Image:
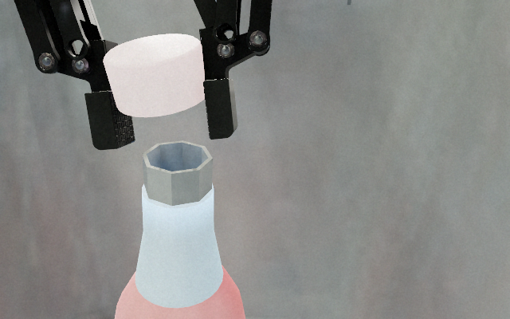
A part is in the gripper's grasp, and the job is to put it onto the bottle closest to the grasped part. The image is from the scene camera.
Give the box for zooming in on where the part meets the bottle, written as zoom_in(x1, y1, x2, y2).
zoom_in(50, 0, 250, 200)
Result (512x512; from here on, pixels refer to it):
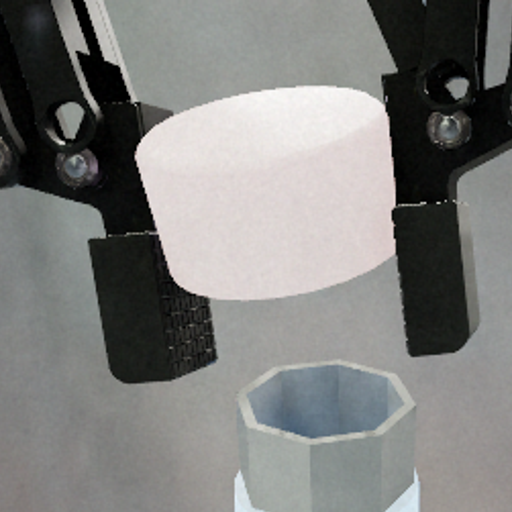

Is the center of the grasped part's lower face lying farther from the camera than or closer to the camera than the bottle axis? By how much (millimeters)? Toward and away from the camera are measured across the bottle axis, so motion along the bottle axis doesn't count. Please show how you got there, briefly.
Bottom at (290, 245), bottle at (326, 398)
Gap along the axis ≈ 22.2 mm
Pushed straight on, it lands at (296, 400)
Its miss has a component of 0.4 px closer to the camera
Scale that way ≈ 3.45 px/mm
Offset = 0.4 / 3.45 = 0.1 mm
=> closer, 0.1 mm

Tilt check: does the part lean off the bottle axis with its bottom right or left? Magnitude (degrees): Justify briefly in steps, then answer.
Bottom at (290, 245)
10 mm back along its center line: (272, 170)
If it were straight, that would be at (287, 168)
The difference has a component of 15.0 px left
At about 8.39 px/mm, that's 15.0 / 8.39 = 1.8 mm
Its top leans asin(1.8 / 10) = 10° that way, so its bottom points right
=> right, 10 deg

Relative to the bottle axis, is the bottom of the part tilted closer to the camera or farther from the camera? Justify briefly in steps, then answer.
Bottom at (290, 245)
10 mm back along its center line: (272, 170)
If it were straight, that would be at (287, 168)
The difference has a component of 0.9 px closer to the camera
At about 2.37 px/mm, that's 0.9 / 2.37 = 0.4 mm
Its top leans asin(0.4 / 10) = 2° that way, so its bottom points farther from the camera
=> farther

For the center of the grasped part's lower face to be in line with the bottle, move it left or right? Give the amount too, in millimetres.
right, 4.0 mm

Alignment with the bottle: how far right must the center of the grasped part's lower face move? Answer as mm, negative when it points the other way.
4.0

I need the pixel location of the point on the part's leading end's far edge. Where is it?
(289, 204)

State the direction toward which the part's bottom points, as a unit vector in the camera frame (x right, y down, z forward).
[0.10, 0.84, 0.53]

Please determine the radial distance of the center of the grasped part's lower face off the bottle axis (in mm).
4.0 mm
